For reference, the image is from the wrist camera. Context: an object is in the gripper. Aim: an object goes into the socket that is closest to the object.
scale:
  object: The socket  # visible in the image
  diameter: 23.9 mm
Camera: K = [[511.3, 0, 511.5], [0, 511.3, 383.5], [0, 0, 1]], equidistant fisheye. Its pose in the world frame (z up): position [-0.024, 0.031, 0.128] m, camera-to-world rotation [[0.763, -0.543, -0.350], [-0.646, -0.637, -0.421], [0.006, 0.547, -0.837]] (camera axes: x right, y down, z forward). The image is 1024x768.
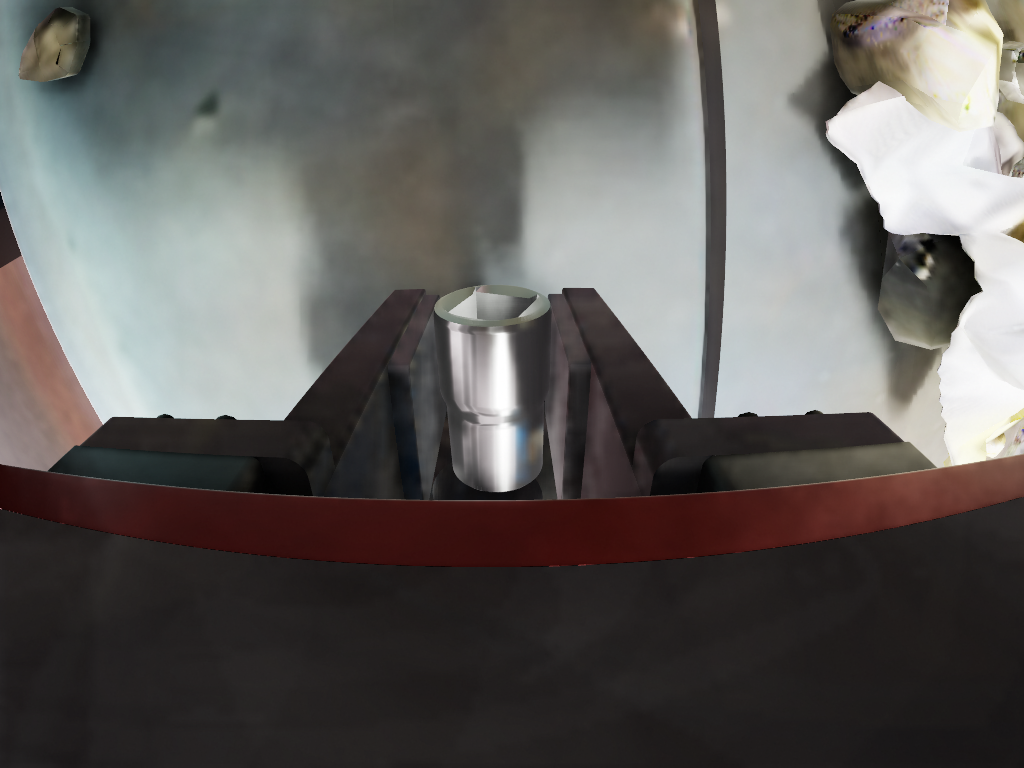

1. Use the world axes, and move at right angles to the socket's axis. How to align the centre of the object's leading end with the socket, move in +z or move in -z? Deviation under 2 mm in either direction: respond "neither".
+z
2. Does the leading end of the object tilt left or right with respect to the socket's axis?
Right
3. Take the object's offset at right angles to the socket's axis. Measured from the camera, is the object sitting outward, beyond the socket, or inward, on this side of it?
Outward
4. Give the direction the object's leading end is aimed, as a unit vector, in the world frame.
[-0.64, -0.77, 0.06]
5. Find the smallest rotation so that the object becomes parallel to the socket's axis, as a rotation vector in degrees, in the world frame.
[2, -3, -8]
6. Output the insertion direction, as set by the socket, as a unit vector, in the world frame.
[-0.74, -0.67, 0.00]
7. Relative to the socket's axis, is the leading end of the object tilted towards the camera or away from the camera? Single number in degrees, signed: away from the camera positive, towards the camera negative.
-3
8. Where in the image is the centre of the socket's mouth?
(487, 492)
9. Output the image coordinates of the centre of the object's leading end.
(497, 464)
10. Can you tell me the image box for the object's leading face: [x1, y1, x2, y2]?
[453, 438, 542, 494]
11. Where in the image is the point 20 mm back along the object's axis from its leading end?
(494, 386)
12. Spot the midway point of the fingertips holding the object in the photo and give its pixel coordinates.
(494, 354)
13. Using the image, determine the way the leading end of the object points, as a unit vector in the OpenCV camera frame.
[0.01, 0.87, 0.49]
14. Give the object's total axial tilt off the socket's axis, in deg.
9
